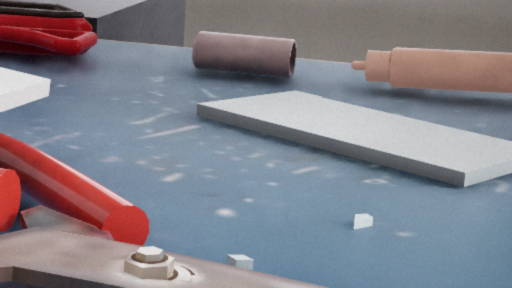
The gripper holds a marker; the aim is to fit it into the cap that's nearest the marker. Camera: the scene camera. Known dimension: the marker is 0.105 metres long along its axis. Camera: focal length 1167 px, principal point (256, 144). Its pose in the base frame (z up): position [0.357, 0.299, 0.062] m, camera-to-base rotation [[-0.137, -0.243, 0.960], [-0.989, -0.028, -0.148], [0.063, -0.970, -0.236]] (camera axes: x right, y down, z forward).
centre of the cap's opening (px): (292, 58)
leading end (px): (351, 65)
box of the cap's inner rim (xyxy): [289, 42, 295, 75]
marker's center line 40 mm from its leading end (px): (491, 72)
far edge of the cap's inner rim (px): (295, 59)
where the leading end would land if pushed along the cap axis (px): (292, 59)

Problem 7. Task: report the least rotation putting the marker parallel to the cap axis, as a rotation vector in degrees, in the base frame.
[3, -1, 3]

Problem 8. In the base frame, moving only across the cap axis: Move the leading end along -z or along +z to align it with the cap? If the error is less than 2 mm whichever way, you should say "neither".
neither

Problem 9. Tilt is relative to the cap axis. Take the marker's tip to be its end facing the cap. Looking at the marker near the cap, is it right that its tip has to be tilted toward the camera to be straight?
Yes

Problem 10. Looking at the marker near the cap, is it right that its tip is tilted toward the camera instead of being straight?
No

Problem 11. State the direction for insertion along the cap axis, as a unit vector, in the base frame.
[0.33, 0.94, 0.00]
